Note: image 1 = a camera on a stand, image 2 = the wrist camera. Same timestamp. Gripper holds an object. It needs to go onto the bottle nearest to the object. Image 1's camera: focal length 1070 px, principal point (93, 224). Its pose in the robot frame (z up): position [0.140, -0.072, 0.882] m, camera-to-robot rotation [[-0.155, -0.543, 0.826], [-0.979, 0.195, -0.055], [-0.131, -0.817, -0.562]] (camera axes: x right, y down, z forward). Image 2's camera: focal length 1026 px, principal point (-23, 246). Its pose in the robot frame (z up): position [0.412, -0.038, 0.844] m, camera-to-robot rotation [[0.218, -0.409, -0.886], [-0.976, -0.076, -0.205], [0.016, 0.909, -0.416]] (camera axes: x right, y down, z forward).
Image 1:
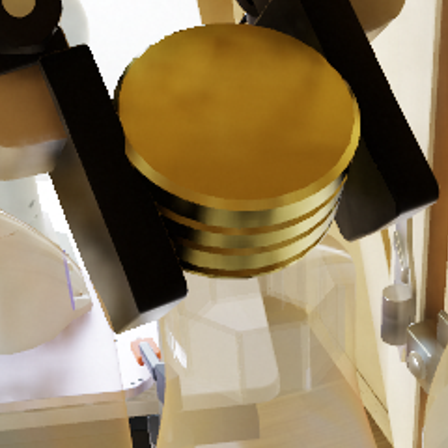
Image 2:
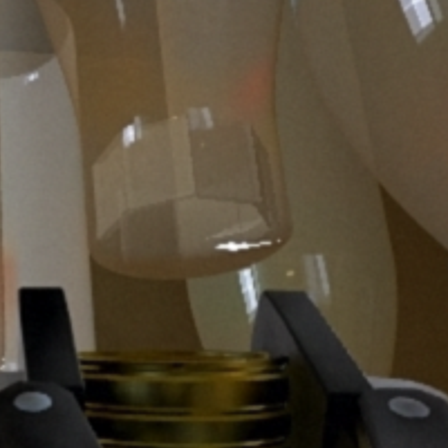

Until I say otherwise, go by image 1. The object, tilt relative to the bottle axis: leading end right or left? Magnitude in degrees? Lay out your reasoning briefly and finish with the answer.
Leading end at (223, 184)
10 mm back along its center line: (230, 141)
If it were straight, that would be at (218, 126)
The difference has a component of 10.4 px right
At about 6.99 px/mm, that's 10.4 / 6.99 = 1.5 mm
Its back end leans asin(1.5 / 10) = 9° that way, so its leading end points left
=> 9° left
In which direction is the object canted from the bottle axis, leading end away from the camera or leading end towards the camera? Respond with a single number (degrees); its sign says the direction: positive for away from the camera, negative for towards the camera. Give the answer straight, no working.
20
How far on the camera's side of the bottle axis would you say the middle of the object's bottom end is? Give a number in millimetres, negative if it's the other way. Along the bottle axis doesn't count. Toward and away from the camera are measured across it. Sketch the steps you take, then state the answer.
Image 1: leading end at (223, 184), bottle at (253, 273)
Image 2: leading end at (172, 354), bottle at (189, 240)
Let g be the gap along the axis, d the offset away from image 1's camera, and s the offset to the right in image 1
s ≈ -3.8 mm
In image 1 it looks 13.6 mm out along the axis: 0.79 g + 0.61 d + 0.01 s = 13.6
In image 2 it looks 17.0 mm out along the axis: 0.91 g - 0.32 d + 0.26 s = 17.0
Solving: g = 19.0 mm, d = -2.2 mm
=> 2.2
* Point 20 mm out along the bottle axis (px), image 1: (247, 169)
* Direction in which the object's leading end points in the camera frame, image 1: [0.00, 0.58, 0.82]
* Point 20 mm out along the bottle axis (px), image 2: (202, 360)
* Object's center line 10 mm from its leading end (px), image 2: (173, 420)
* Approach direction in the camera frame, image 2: [-0.02, -0.91, 0.42]
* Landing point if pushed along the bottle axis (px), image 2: (161, 242)
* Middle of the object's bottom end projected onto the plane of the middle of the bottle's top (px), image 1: (230, 283)
